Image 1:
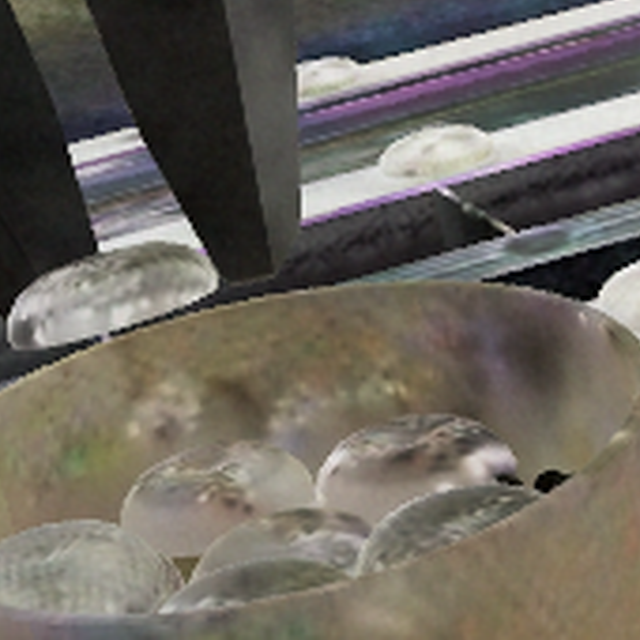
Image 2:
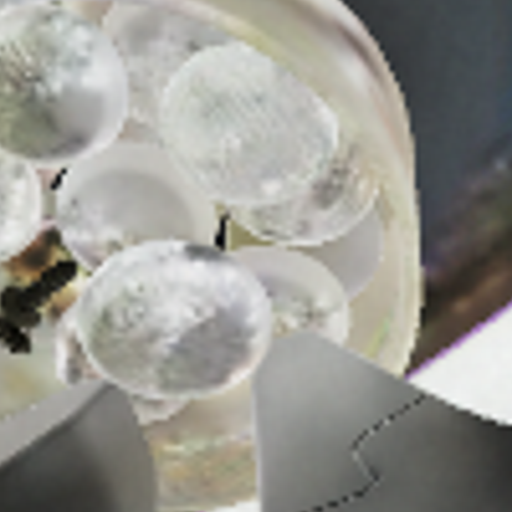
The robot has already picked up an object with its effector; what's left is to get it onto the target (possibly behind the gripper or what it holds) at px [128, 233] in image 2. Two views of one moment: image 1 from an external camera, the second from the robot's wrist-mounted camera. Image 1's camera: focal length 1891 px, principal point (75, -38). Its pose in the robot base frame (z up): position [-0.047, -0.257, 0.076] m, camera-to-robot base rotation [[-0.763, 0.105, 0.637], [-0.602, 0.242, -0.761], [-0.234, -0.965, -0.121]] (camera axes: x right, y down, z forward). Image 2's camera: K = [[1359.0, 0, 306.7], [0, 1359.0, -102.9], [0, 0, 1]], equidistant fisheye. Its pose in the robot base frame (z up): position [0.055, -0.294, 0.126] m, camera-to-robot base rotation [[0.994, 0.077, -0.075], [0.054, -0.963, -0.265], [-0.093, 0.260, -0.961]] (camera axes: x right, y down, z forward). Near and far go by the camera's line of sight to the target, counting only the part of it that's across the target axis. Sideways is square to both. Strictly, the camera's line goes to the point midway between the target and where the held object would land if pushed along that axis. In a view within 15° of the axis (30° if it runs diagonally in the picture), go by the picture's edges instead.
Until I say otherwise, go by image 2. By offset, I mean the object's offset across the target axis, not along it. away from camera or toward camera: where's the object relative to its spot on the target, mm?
toward camera, 5 mm

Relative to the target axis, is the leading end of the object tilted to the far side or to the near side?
Near side

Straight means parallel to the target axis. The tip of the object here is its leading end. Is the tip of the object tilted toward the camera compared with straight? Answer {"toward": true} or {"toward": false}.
{"toward": true}

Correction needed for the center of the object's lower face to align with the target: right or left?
Left

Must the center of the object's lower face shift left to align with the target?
Yes

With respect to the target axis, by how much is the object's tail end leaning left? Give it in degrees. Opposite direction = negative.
-11

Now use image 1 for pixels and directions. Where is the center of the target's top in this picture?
(284, 535)

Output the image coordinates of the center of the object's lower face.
(116, 316)

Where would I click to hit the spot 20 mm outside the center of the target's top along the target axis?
(221, 270)

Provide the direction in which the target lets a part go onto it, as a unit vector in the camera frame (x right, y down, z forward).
[0.23, 0.96, 0.12]

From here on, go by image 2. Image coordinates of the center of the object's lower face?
(174, 315)

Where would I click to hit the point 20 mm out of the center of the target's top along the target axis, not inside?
(76, 351)

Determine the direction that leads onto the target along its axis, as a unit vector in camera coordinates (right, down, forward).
[0.09, -0.26, 0.96]

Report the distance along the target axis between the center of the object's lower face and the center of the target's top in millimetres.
18 mm

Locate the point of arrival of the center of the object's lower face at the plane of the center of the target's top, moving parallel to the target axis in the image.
(209, 211)

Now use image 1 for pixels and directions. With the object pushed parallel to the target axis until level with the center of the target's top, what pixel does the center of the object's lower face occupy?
(173, 547)

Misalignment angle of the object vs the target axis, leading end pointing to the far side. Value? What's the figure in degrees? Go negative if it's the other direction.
-11

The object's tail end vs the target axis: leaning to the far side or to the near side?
Far side
